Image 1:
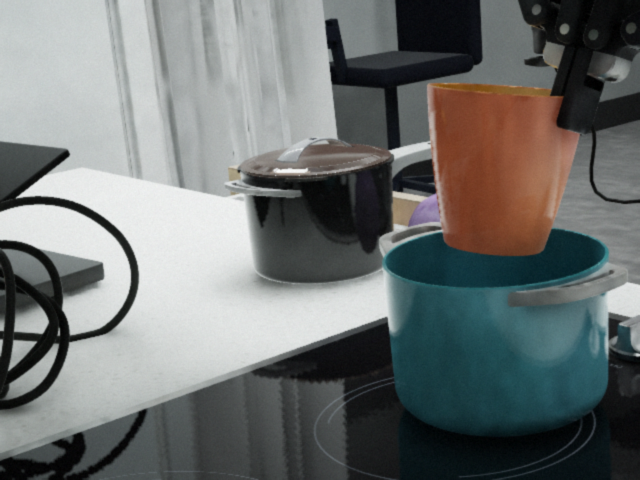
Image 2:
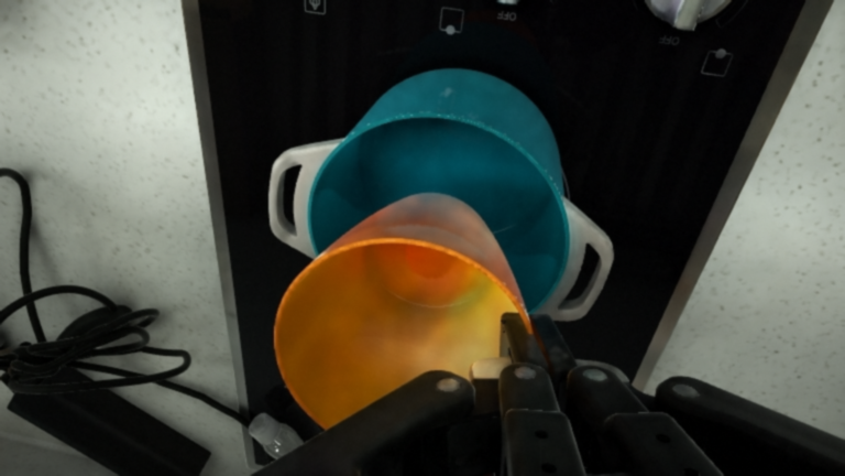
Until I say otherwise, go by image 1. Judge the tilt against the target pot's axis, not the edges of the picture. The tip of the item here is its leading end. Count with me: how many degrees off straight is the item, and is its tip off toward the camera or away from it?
5.4 degrees, toward the camera.

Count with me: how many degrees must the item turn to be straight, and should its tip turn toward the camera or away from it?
5.4 degrees, away from the camera.

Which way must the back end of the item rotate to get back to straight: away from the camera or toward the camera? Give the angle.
Toward the camera, 5.4°

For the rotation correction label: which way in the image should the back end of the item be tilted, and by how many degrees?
Left, 7.1°
